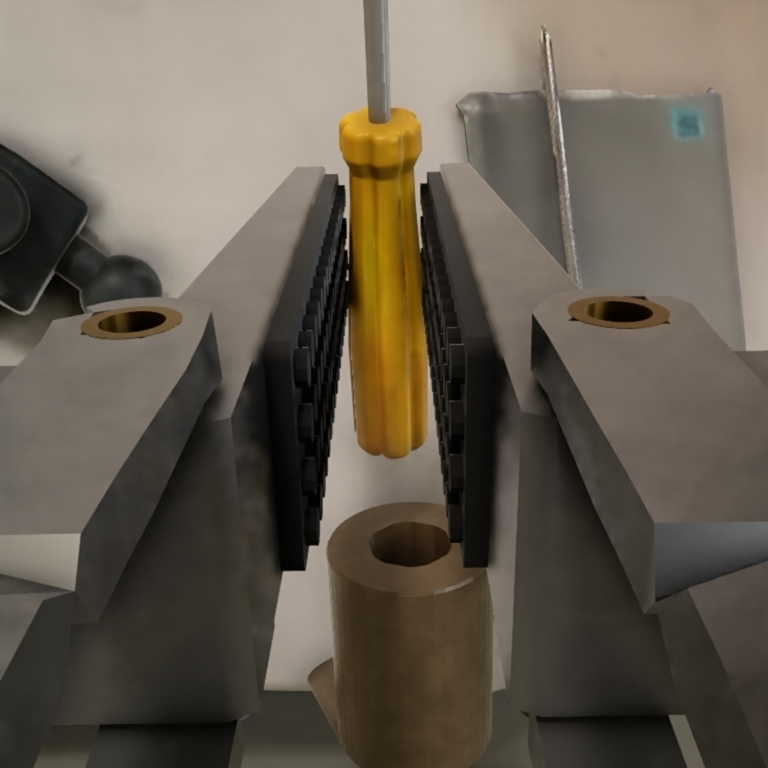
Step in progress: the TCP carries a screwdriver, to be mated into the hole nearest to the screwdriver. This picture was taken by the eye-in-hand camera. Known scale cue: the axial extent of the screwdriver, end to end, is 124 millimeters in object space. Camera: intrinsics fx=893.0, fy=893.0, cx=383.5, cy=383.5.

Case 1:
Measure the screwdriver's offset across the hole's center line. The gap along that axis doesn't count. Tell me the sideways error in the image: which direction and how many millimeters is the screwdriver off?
Left, 2.8 mm

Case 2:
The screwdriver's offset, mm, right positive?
-2.8 mm

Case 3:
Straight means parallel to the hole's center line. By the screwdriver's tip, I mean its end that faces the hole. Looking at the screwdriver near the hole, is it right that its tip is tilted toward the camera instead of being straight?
No

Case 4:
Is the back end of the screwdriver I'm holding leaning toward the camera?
Yes.
